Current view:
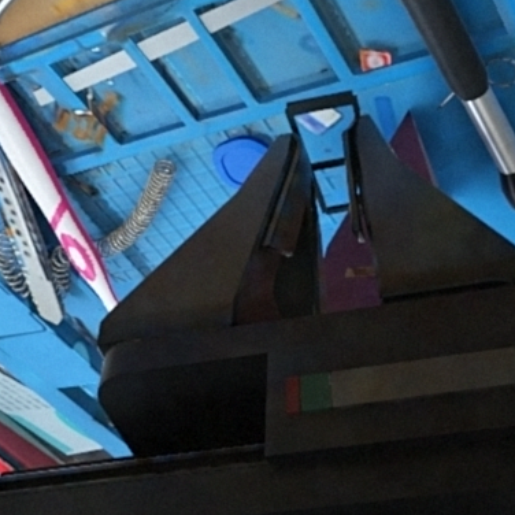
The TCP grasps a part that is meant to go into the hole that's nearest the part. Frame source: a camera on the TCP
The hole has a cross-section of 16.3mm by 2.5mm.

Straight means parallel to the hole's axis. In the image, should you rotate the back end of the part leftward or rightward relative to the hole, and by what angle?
Leftward, 7°

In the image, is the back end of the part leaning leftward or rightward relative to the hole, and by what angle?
Rightward, 7°

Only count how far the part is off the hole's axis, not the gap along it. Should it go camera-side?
No.

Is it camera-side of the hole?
Yes.

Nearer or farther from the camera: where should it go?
farther

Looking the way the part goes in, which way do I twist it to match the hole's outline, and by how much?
Clockwise, 12°

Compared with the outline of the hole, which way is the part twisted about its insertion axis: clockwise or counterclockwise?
It's twisted counterclockwise.

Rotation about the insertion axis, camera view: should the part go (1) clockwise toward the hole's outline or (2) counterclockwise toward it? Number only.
1
